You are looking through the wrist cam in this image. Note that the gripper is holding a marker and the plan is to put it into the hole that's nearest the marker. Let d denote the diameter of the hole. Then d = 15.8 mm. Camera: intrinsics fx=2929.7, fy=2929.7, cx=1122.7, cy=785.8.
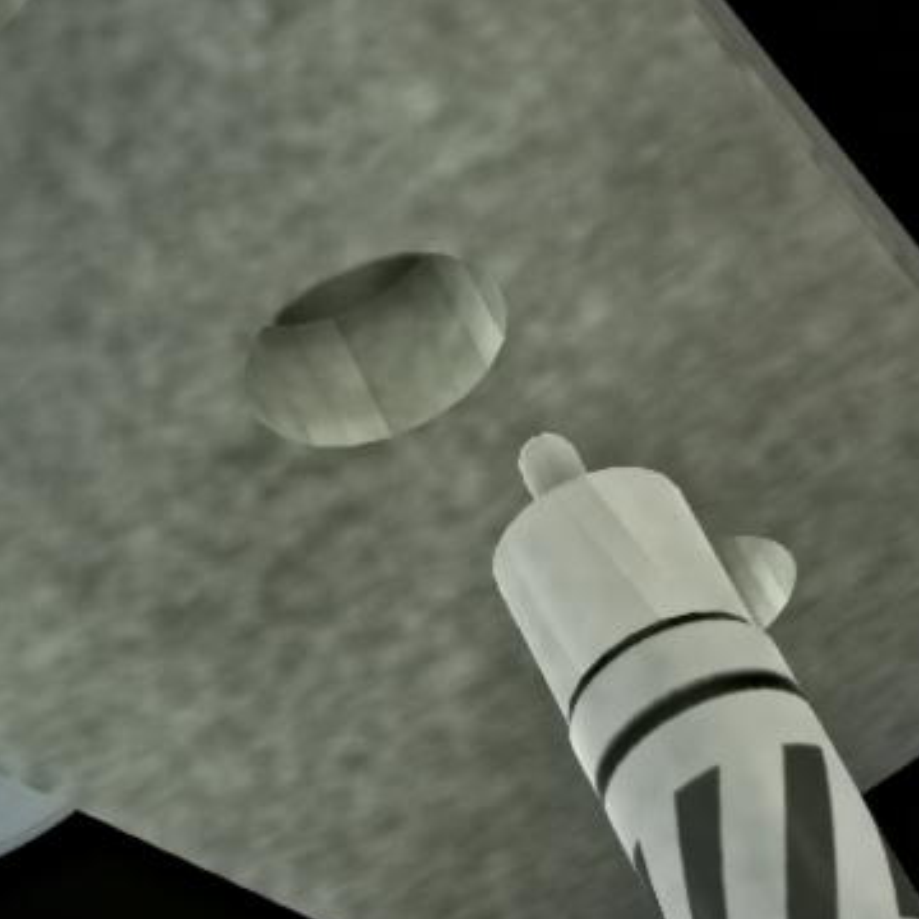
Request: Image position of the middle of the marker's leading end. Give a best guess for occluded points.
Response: (538, 442)
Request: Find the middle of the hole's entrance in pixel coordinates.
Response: (377, 352)
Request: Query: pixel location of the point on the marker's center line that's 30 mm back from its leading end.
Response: (765, 863)
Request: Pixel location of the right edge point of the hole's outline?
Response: (502, 292)
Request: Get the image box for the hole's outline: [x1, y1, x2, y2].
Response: [244, 252, 505, 445]
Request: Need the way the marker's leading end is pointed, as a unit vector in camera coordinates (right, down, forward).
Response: [-0.47, -0.76, 0.44]
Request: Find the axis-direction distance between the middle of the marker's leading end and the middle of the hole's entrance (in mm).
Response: 14.2 mm
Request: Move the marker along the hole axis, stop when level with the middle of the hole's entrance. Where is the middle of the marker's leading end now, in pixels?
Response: (441, 260)
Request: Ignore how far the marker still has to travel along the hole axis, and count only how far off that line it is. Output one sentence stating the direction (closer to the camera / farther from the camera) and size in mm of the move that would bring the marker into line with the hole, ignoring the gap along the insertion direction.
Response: Move it 4.9 mm farther from the camera.
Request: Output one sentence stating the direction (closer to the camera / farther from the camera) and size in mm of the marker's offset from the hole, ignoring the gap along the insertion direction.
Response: The marker is 4.9 mm closer to the camera.
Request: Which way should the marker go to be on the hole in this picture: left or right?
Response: left
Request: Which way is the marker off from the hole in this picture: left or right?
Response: right
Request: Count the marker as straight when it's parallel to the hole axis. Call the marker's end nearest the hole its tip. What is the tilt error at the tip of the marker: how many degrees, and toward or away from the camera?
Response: 2° away from the camera
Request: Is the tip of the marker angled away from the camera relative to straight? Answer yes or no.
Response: yes
